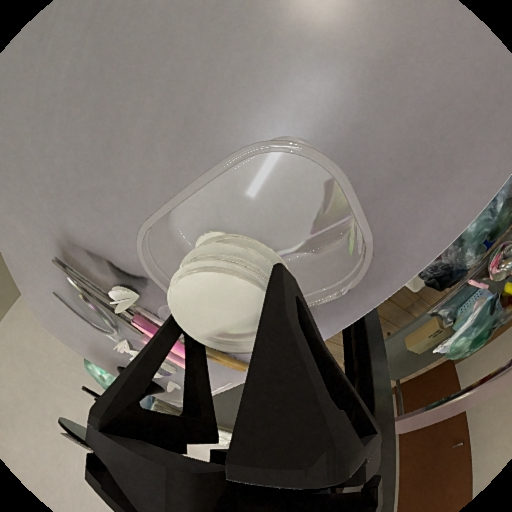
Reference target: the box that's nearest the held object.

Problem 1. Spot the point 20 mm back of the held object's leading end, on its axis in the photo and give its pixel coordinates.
(227, 302)
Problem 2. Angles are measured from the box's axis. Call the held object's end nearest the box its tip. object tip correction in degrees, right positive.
-2
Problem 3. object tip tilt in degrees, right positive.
2
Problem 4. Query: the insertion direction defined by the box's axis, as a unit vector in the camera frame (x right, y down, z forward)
[0.17, -0.61, 0.77]
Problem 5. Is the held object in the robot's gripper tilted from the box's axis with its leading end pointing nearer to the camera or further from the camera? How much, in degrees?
5° further
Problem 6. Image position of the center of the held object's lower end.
(237, 276)
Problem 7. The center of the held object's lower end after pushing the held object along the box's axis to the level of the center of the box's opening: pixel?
(241, 265)
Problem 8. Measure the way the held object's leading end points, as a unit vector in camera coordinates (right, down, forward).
[0.17, -0.53, 0.83]
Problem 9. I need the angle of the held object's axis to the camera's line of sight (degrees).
41
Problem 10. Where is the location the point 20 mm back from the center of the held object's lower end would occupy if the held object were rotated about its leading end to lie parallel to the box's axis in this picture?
(227, 305)
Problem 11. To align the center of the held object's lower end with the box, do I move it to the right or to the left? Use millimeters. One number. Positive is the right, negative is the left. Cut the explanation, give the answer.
-0.7
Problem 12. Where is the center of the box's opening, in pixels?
(240, 264)
